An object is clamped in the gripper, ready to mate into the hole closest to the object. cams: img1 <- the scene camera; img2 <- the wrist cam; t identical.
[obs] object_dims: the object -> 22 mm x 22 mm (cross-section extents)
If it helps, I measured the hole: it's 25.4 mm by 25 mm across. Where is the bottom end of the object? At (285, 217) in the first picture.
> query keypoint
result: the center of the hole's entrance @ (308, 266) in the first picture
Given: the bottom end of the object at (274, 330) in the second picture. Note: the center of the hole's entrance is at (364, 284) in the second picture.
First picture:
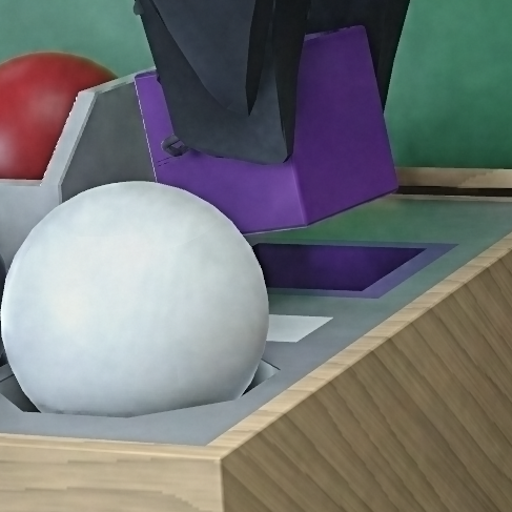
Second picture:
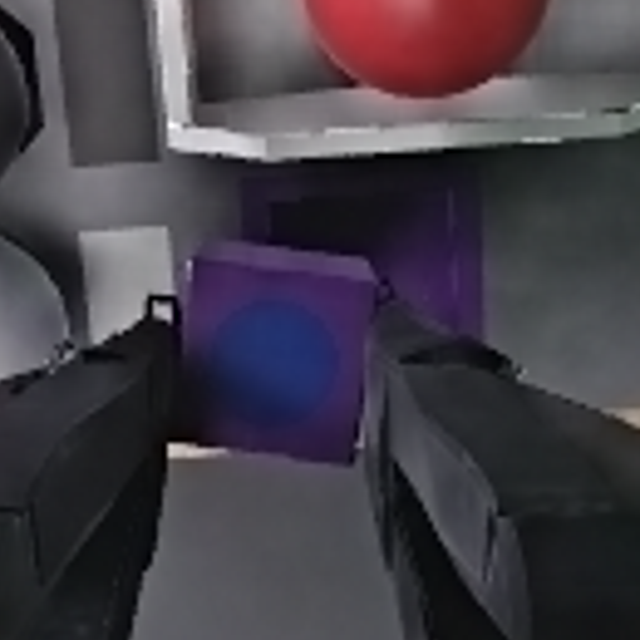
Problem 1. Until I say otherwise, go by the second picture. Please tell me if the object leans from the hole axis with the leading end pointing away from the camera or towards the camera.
Away
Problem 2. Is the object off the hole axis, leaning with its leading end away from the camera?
Yes
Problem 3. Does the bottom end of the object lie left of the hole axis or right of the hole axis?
Left
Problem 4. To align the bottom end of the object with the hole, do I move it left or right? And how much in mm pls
12 mm right
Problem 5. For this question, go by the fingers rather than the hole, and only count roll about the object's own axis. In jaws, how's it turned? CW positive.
+6.9°
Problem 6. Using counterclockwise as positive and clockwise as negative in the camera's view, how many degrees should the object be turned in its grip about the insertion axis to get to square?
+6.9°
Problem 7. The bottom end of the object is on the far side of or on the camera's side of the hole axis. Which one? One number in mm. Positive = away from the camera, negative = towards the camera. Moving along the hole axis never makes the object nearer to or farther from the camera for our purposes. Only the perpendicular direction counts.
2
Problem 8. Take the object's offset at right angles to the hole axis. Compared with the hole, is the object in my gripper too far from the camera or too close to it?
It's too far from the camera.
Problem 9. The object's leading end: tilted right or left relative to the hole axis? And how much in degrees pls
0.7 deg left
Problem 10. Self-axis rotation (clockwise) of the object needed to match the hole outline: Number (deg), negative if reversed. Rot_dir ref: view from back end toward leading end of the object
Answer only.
-10.6
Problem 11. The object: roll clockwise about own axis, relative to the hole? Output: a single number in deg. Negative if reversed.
10.6
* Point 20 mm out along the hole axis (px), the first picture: (300, 118)
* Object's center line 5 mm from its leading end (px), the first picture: (277, 179)
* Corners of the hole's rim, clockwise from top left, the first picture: (181, 284), (261, 242), (428, 248), (359, 292)
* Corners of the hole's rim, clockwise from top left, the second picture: (265, 200), (456, 190), (459, 366), (275, 374)
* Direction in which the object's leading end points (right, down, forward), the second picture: [0.03, -0.11, 0.99]
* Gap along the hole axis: 9 mm
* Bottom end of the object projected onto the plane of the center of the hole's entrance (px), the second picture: (275, 307)
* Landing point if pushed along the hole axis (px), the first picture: (289, 288)
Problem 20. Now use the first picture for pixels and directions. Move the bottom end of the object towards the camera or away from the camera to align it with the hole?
Away
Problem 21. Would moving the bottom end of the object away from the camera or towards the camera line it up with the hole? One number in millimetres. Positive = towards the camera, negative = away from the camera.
-12
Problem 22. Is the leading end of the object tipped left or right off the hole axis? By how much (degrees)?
9.0 deg right
